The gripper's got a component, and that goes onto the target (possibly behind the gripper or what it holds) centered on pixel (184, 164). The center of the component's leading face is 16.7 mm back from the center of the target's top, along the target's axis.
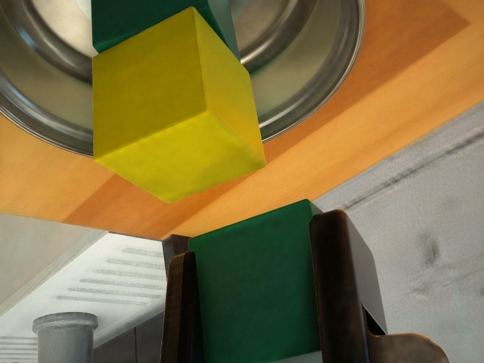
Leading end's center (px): [273, 236]
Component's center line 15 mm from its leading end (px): [284, 299]
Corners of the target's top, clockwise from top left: [90, 161], [207, 110], [268, 167], [167, 205]
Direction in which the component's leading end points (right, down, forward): [-0.14, -0.88, 0.45]
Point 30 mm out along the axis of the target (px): [198, 291]
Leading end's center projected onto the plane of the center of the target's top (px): [261, 173]
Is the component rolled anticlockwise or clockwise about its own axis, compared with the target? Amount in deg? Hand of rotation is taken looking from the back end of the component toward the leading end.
1 degree anticlockwise
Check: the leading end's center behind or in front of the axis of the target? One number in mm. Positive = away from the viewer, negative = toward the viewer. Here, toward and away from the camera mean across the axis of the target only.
+9.6
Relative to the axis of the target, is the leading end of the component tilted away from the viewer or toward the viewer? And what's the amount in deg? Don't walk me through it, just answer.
1 degree toward
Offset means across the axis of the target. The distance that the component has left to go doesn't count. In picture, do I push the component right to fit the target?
No
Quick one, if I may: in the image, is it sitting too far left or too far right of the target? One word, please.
right
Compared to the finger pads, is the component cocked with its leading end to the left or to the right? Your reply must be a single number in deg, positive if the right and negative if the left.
-2
